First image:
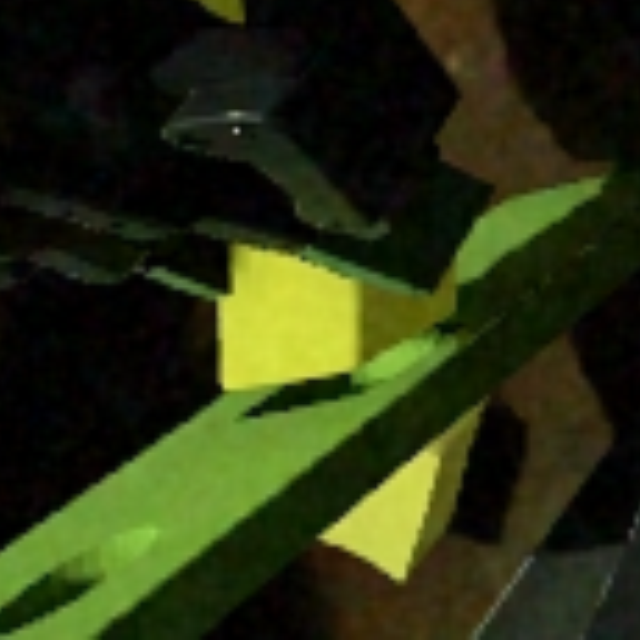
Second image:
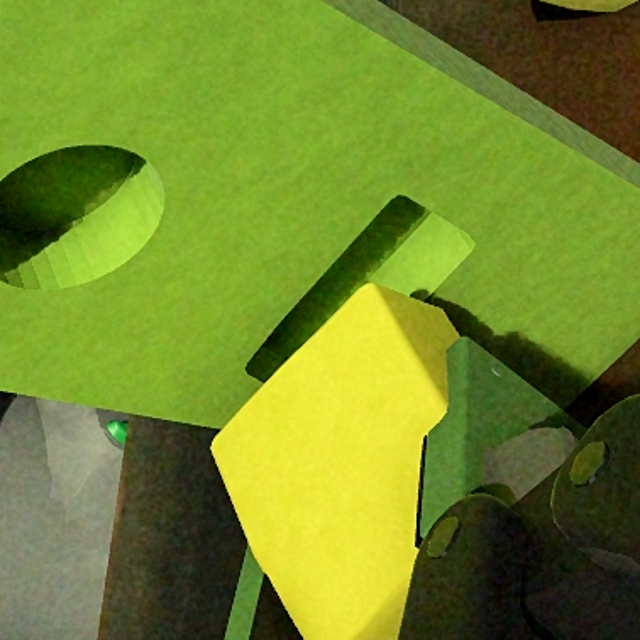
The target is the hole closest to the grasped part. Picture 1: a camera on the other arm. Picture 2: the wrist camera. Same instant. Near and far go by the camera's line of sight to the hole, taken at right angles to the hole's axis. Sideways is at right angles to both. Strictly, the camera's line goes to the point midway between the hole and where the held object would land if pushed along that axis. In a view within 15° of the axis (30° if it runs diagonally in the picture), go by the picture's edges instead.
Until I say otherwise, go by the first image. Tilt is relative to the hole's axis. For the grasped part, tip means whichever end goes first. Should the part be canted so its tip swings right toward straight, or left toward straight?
Right
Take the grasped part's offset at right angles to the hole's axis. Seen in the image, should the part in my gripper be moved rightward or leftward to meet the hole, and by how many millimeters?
Rightward, 1 mm
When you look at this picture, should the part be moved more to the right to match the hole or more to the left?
right
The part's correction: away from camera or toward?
Away from the camera.
